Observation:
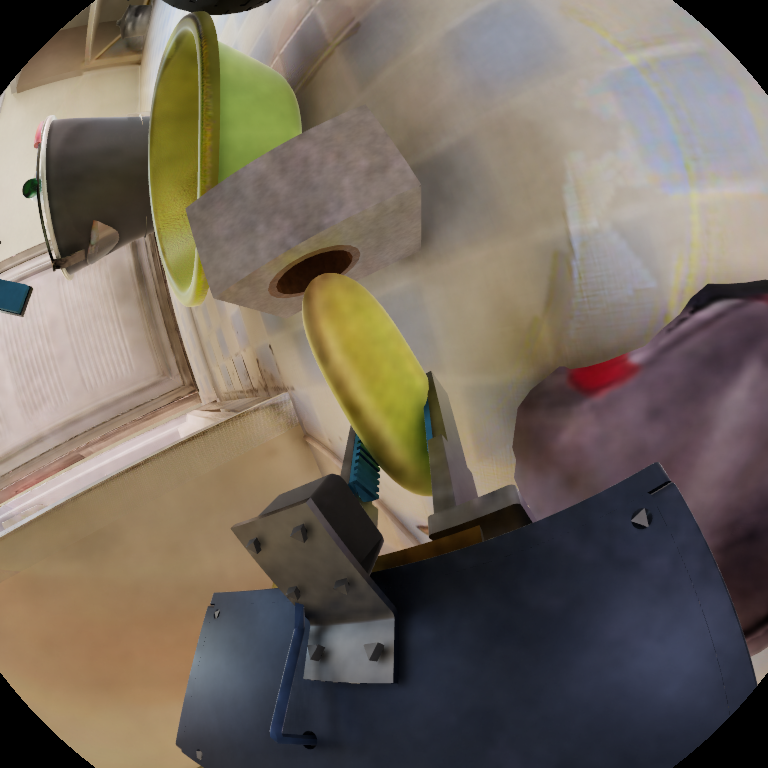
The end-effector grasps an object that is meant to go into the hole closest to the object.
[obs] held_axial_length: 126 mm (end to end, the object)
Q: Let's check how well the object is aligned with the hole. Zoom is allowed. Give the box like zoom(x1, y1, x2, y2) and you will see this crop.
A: zoom(190, 170, 550, 530)
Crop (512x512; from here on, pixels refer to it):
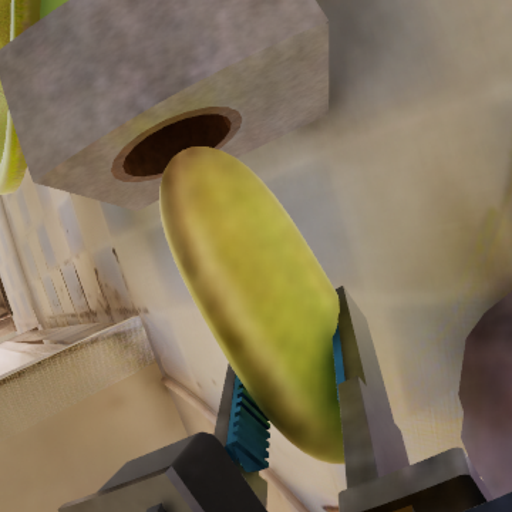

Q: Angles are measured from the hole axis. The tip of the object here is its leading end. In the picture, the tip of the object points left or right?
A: left

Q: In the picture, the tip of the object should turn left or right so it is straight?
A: right

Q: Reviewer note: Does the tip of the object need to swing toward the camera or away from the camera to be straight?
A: The tip needs to swing 5° toward the camera.

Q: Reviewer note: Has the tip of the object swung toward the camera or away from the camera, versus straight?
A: The tip has swung 5° away from the camera.

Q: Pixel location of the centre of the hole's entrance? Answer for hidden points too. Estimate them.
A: [177, 147]

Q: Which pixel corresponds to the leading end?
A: [184, 154]

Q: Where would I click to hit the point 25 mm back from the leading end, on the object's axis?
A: [215, 209]

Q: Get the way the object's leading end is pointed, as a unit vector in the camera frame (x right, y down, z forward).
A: [-0.49, -0.87, 0.06]

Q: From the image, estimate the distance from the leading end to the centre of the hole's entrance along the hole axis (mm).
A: 3.5

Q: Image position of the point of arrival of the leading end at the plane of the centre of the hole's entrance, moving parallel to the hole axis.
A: [180, 146]
